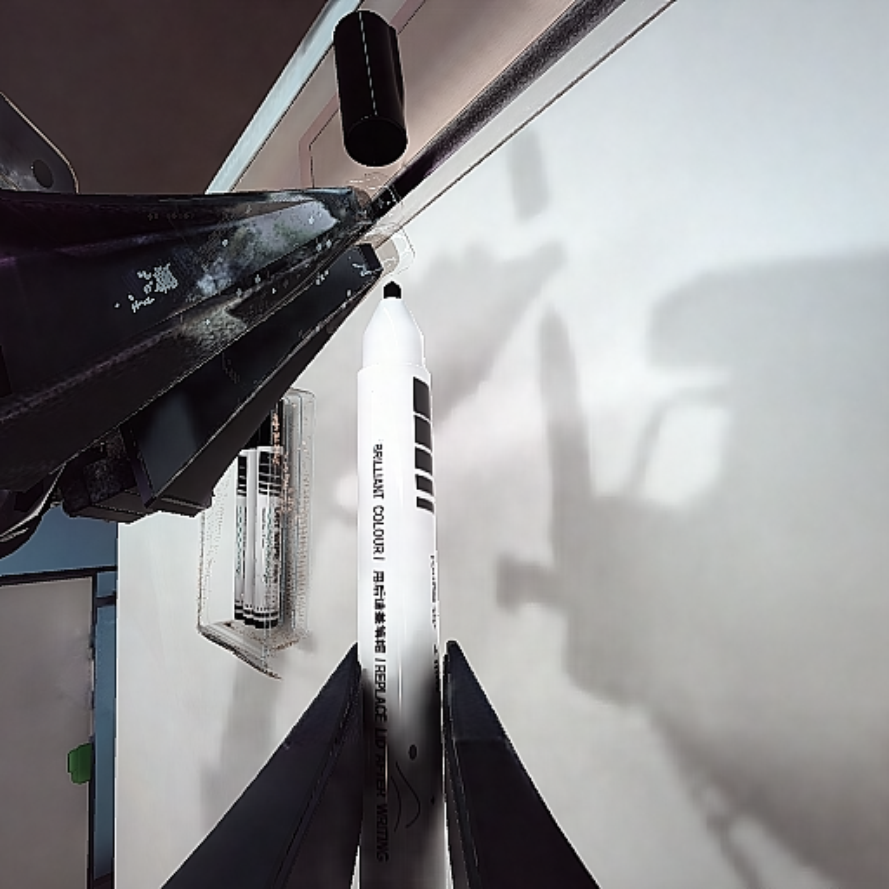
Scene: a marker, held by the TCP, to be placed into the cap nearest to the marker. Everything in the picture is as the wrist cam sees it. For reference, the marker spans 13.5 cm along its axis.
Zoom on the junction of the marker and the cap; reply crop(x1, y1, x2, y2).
crop(210, 70, 570, 430)
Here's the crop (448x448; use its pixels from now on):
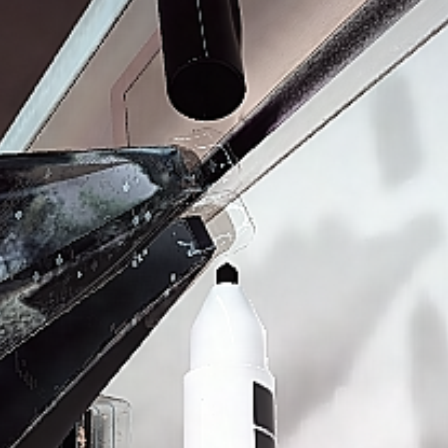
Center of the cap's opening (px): (206, 91)
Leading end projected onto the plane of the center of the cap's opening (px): (206, 100)
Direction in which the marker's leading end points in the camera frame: [-0.04, -0.97, 0.23]
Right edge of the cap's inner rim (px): (242, 88)
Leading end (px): (226, 261)
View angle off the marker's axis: 59 degrees
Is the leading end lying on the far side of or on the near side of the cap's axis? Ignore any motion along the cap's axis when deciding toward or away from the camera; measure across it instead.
Far side
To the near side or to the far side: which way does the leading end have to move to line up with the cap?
Near side
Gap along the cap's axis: 35.2 mm
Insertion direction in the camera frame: [-0.13, -0.96, 0.23]
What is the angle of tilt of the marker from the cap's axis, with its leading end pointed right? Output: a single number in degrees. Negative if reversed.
5
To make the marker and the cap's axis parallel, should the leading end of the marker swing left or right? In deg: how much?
5 degrees left
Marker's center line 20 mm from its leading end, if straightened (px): (239, 363)
